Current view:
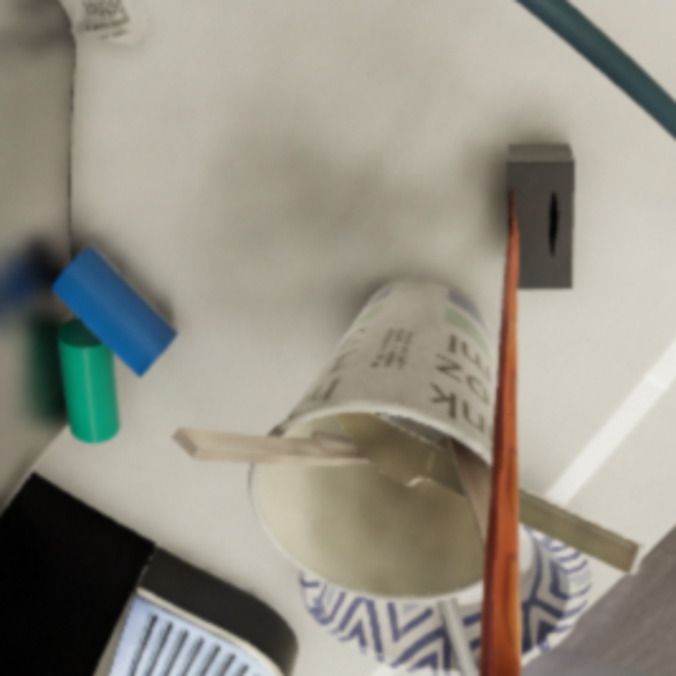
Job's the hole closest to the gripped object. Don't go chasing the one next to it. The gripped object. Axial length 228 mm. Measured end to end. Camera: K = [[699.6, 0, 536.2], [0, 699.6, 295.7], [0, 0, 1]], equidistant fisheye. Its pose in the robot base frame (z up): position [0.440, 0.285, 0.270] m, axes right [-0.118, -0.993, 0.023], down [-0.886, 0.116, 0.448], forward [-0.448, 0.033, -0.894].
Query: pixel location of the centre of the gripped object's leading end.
(513, 221)

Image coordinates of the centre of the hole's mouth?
(553, 225)

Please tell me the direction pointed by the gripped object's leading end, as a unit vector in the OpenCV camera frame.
[-0.02, -0.42, 0.91]

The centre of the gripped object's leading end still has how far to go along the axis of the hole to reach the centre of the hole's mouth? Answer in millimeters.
Hard to tell from this far: probably 0 to 10 mm. A closer look would help.

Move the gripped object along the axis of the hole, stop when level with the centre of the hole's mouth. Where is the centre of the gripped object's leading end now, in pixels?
(513, 220)

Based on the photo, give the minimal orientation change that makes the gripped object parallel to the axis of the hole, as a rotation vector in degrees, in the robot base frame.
[0, -2, 0]

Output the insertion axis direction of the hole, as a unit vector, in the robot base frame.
[0.00, 0.00, -1.00]

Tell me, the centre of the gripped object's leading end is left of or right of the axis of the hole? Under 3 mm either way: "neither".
Left

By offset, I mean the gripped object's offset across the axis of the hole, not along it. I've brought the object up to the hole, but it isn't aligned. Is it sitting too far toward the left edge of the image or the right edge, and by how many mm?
The left edge, 15.0 mm

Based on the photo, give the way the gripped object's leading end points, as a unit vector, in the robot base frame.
[-0.03, 0.00, -1.00]

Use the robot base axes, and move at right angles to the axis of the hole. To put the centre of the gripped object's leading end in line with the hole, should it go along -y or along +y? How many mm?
-y, 14.8 mm

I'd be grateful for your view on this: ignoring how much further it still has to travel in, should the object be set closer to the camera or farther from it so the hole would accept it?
farther

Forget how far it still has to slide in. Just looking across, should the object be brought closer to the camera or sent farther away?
farther away

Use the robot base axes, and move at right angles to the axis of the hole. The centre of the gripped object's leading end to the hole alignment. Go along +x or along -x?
-x
